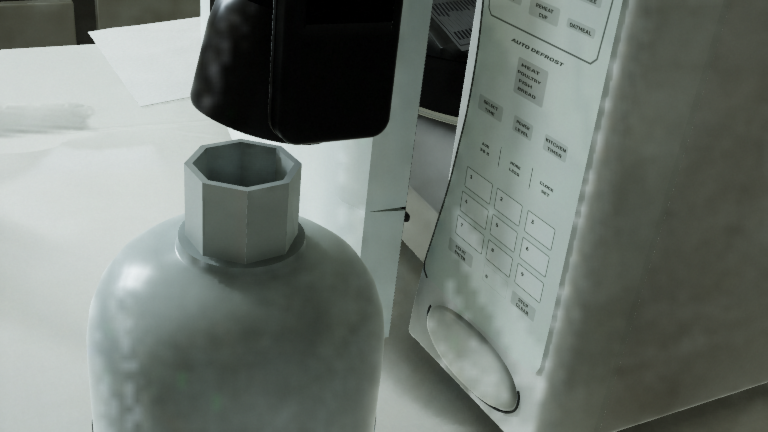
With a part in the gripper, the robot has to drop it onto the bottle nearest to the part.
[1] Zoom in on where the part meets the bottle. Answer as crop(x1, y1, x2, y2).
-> crop(100, 0, 390, 290)
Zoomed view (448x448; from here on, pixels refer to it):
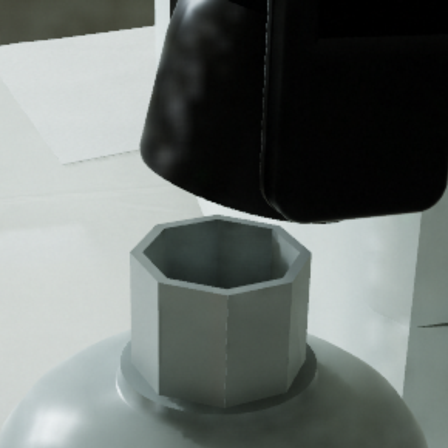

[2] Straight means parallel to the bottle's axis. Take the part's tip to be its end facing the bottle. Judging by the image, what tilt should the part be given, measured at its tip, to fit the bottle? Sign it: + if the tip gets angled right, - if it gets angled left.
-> 13°

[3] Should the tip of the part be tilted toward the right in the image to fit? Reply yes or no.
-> yes

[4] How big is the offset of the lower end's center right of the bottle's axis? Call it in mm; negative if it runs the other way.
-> 2.9

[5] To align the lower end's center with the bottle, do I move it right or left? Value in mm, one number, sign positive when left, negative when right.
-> 2.9

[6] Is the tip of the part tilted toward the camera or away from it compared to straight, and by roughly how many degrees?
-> Toward the camera, 8°

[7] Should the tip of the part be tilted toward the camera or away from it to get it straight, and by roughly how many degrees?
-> Away from the camera, 8°

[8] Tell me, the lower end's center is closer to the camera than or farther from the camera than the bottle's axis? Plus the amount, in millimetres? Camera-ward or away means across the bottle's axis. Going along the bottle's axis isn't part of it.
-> farther, 1.9 mm

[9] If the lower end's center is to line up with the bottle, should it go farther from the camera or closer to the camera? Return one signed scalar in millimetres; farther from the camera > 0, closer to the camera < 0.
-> -1.9
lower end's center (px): [247, 184]
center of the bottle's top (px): [222, 252]
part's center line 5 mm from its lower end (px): [258, 146]
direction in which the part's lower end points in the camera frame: [-0.31, 0.89, 0.33]
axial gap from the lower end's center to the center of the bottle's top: 8.7 mm
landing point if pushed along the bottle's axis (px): [245, 246]
